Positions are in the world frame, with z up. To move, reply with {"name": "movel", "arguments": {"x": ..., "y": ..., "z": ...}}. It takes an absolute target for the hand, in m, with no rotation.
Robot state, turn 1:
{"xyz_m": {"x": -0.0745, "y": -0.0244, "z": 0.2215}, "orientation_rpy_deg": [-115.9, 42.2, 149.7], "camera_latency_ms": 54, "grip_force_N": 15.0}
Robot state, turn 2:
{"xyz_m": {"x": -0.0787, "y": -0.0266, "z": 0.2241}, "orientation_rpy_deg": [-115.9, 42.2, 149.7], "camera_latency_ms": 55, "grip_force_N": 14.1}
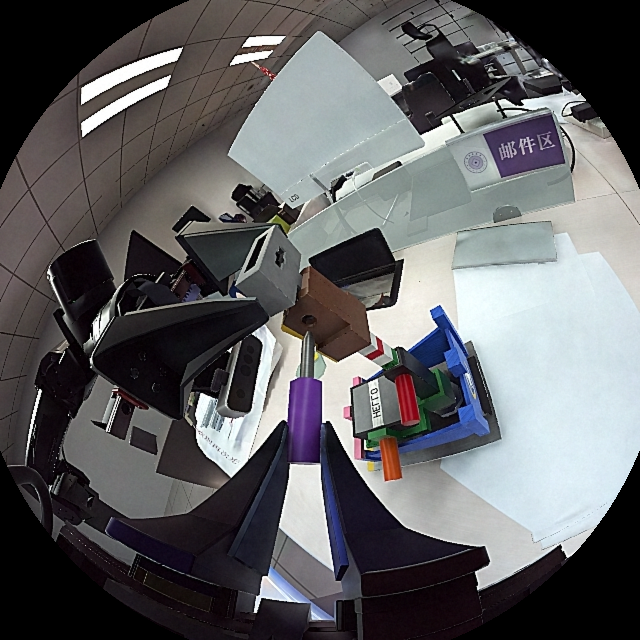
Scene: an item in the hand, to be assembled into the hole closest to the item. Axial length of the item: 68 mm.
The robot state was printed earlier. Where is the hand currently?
{"x": -0.0787, "y": -0.0266, "z": 0.2241}
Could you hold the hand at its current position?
{"name": "movel", "arguments": {"x": -0.0787, "y": -0.0266, "z": 0.2241}}
